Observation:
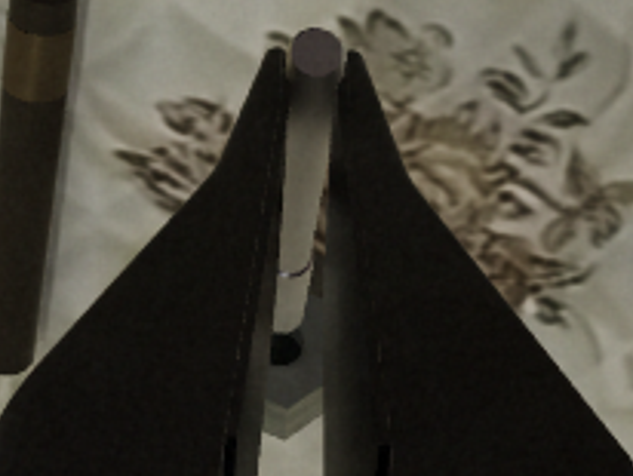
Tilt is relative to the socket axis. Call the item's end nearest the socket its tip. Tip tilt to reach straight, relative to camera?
5° toward the camera.
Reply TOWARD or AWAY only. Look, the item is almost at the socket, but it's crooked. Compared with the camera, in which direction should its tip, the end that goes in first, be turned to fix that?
TOWARD
